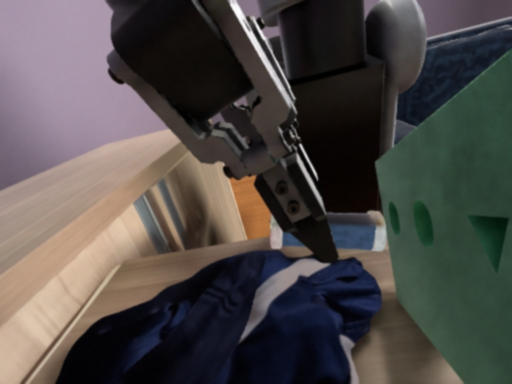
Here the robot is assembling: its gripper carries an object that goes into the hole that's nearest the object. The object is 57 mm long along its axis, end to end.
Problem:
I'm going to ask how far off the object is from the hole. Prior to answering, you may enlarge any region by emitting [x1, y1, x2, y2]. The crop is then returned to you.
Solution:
[250, 110, 490, 350]
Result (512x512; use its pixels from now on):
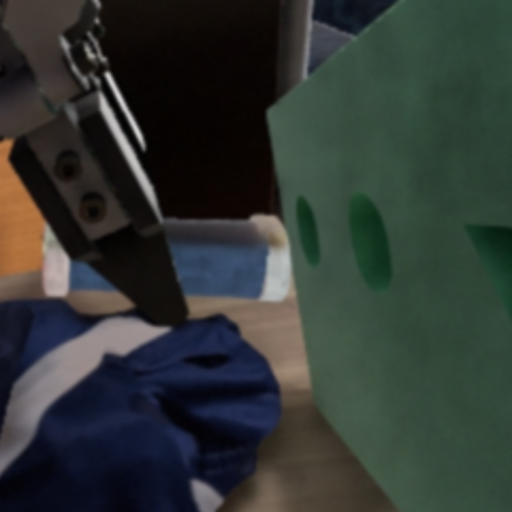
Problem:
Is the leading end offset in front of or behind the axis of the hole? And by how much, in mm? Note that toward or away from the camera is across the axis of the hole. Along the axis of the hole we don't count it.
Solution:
behind, 2 mm
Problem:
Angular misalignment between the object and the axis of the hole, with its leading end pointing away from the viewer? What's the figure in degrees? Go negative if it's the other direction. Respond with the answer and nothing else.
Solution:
5
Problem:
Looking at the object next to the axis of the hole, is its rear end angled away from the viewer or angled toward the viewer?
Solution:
toward
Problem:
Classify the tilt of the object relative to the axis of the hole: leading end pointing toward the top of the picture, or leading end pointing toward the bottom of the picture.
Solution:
down
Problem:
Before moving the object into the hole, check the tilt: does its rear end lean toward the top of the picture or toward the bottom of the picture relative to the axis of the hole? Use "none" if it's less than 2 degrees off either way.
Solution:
up
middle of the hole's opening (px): (368, 242)
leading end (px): (278, 257)
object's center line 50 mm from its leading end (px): (72, 255)
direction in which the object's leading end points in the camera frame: [0.98, -0.02, -0.18]
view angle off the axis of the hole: 72 degrees
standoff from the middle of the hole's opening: 19 mm
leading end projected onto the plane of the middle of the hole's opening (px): (366, 249)
